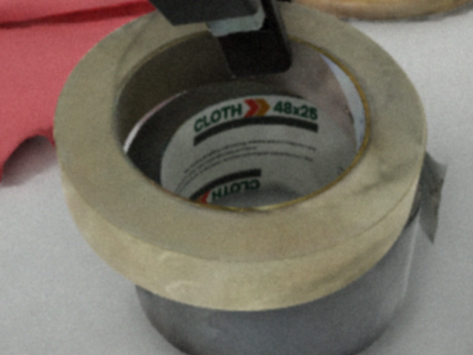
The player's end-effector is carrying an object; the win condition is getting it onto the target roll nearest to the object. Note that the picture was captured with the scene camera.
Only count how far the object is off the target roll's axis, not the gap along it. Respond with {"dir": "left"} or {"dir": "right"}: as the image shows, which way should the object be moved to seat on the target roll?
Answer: {"dir": "right"}
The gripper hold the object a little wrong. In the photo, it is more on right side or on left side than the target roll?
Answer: Left side
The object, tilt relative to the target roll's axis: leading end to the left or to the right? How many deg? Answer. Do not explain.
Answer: left, 2.6 degrees
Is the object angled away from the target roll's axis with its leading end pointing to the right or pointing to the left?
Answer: left
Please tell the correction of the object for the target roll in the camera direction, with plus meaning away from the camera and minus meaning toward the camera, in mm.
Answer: +4.9 mm
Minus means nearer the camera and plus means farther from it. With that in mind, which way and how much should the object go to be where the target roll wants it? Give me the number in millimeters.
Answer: +4.9 mm
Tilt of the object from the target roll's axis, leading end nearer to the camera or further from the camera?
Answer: further
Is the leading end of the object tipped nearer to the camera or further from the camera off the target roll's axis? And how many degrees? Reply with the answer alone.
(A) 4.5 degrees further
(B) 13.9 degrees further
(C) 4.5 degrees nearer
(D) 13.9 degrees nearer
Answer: A
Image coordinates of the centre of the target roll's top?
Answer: (271, 164)
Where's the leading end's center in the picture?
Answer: (238, 163)
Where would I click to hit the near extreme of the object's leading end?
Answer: (235, 313)
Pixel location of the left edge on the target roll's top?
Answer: (120, 164)
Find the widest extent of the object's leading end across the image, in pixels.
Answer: 353 px
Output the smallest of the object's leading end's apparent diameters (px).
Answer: 264 px
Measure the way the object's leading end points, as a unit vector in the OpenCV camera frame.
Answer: [-0.04, 0.68, 0.73]
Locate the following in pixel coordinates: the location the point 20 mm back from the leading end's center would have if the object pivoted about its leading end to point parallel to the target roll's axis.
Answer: (238, 117)
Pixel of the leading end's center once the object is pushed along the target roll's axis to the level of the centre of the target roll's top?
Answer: (239, 175)
